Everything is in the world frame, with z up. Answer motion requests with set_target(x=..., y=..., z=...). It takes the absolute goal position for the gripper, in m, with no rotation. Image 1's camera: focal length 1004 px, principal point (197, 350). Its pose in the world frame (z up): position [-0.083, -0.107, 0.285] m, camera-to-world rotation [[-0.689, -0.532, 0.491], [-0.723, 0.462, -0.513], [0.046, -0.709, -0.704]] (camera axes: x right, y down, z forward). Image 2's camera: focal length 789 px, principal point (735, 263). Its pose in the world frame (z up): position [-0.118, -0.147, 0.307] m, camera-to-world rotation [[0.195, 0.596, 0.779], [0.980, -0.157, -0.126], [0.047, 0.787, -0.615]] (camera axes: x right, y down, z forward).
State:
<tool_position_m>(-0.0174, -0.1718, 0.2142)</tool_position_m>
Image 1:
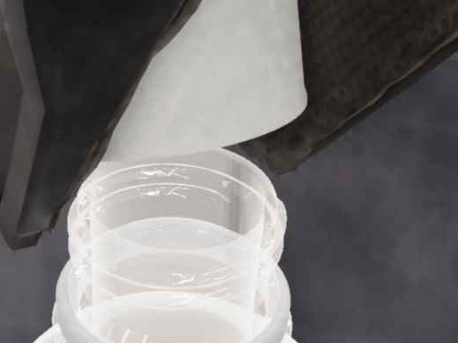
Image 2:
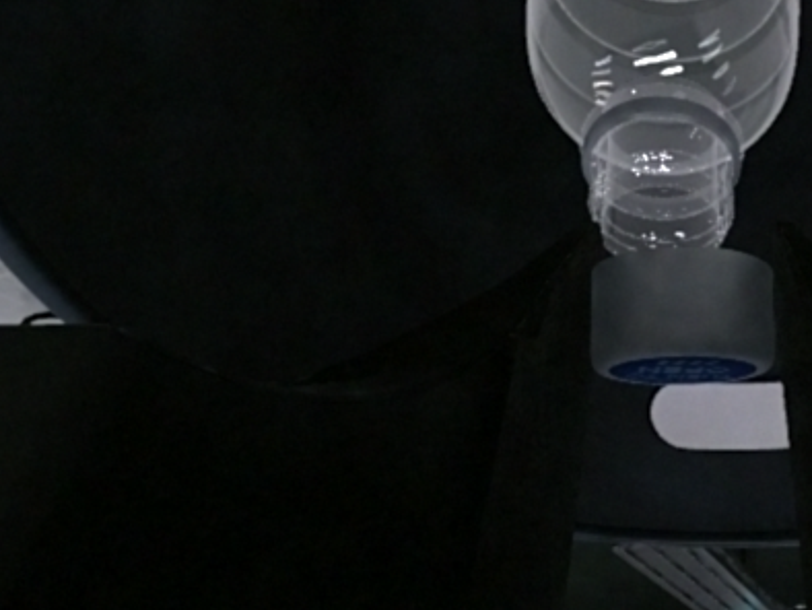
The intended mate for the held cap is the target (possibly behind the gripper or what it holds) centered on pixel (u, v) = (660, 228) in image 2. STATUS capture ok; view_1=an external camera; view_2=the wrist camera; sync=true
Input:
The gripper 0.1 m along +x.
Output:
set_target(x=0.0826, y=-0.1718, z=0.2142)
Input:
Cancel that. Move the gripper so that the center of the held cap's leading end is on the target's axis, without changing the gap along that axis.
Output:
set_target(x=-0.0150, y=-0.1765, z=0.2142)
